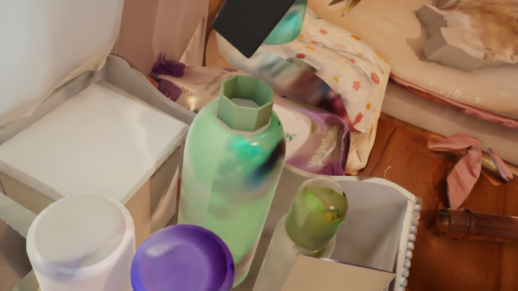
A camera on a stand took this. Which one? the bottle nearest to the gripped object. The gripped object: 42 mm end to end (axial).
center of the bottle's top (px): (247, 91)
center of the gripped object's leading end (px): (266, 24)
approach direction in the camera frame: [-0.18, 0.70, 0.69]
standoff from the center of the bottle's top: 28.8 mm
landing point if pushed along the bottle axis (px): (256, 74)
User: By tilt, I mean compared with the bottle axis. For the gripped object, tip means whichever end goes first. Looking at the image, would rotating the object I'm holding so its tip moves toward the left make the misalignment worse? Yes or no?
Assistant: No
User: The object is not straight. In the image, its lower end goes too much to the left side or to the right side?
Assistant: right
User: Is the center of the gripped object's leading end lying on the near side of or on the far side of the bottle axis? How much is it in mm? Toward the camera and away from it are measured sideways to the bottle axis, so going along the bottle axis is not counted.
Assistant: 15.6 mm to the far side
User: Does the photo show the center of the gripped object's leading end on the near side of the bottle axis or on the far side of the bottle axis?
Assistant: far side
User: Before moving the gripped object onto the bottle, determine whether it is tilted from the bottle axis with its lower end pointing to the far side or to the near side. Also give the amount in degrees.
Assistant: 4 deg to the far side
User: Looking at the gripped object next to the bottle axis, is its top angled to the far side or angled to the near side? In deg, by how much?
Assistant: 4 deg to the near side
